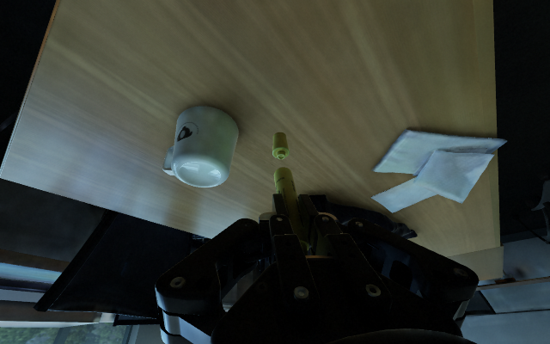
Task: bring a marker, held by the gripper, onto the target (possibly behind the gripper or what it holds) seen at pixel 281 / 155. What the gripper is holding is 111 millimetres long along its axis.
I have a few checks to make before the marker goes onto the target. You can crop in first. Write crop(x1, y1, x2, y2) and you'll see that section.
crop(230, 120, 330, 220)
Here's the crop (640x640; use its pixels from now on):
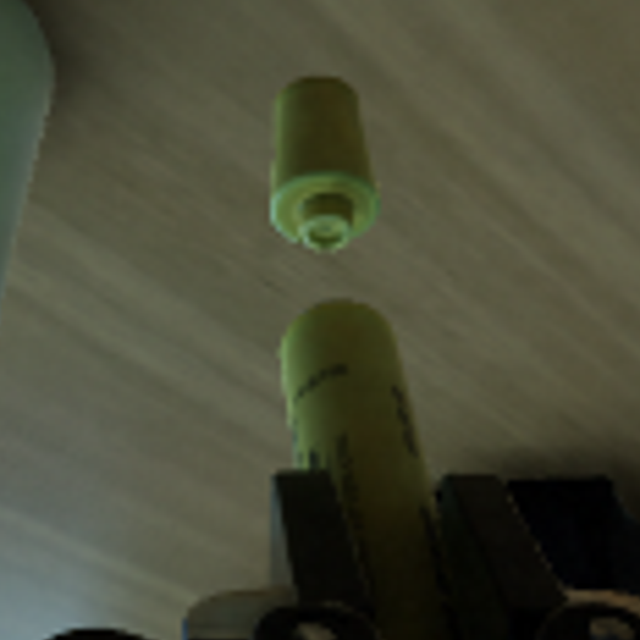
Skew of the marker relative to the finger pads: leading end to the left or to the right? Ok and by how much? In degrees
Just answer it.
Right, 1 degree
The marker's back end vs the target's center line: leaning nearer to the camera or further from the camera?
Nearer
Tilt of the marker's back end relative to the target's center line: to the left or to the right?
Right
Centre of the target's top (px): (327, 225)
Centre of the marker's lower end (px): (337, 346)
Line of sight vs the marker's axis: 32 degrees
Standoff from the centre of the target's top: 24.5 mm
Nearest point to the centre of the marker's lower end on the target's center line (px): (337, 344)
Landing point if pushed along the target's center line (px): (327, 227)
